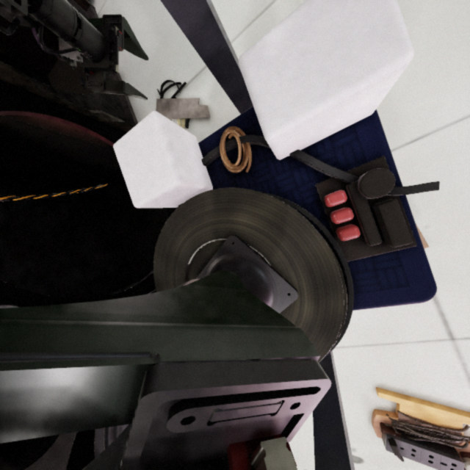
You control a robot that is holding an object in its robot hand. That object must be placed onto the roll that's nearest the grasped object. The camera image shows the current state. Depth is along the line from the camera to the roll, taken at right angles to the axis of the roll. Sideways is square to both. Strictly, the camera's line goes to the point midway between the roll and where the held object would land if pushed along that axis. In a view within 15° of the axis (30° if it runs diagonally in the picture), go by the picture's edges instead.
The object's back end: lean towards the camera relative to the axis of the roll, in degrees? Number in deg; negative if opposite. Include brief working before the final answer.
If it were straight, the object would be seen about 33° from end-on
It's seen about 34° from end-on
Its back end leans 34 - 33 = 1° away from the camera, so its leading end points towards the camera
=> -1
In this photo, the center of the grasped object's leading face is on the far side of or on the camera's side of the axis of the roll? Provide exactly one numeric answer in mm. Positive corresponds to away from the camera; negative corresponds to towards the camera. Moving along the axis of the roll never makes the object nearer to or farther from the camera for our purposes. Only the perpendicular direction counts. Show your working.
Leading end at (239, 288), roll at (227, 290)
Gap along the axis ≈ 1.3 mm
Pushed straight on, it lands at (240, 288)
Its miss has a component of 9.8 px towards the camera
Scale that way ≈ 0.74 px/mm
Offset = 9.8 / 0.74 = 13.2 mm
=> -13.2
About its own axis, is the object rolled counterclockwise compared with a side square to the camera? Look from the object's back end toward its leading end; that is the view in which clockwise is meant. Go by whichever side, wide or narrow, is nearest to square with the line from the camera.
No
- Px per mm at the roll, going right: 0.9
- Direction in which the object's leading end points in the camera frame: [0.36, -0.17, 0.92]
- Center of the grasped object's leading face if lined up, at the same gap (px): (227, 290)
